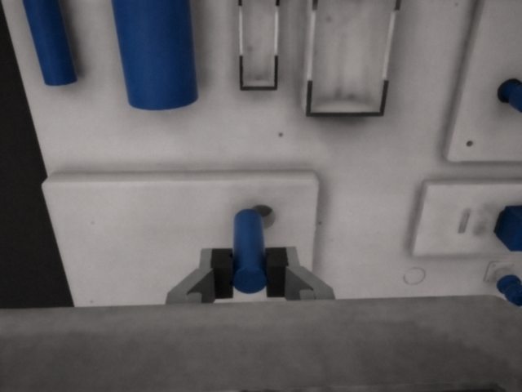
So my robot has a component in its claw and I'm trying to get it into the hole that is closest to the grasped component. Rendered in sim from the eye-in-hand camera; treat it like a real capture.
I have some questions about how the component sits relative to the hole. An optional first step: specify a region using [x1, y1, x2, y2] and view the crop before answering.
[180, 180, 320, 320]
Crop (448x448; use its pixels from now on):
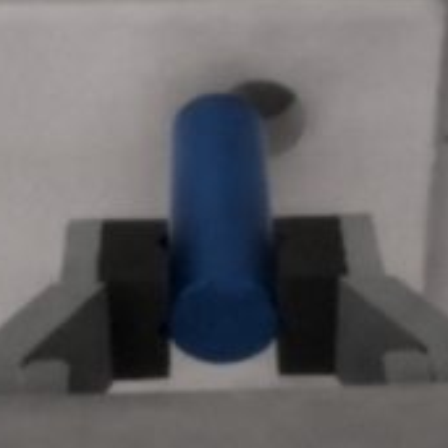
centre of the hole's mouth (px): (258, 121)
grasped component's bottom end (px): (218, 131)
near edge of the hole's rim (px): (256, 80)
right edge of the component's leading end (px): (264, 128)
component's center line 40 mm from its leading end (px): (223, 281)
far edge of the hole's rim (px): (259, 160)
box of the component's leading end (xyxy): [171, 91, 264, 169]
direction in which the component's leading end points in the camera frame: [-0.05, -0.50, 0.86]
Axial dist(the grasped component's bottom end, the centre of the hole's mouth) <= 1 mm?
no
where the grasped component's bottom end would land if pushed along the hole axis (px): (217, 105)
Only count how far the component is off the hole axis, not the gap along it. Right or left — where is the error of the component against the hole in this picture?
Left
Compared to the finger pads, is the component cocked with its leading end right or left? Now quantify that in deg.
0°
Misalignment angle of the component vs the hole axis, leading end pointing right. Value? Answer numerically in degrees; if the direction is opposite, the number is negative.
0
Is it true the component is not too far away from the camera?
Yes
